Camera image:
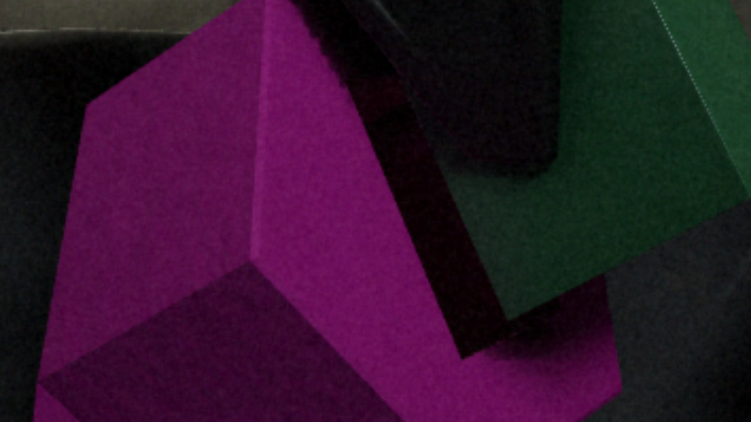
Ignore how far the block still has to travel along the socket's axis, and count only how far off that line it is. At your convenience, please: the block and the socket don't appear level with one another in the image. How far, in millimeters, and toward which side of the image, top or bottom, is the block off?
Toward the top, 1.7 mm
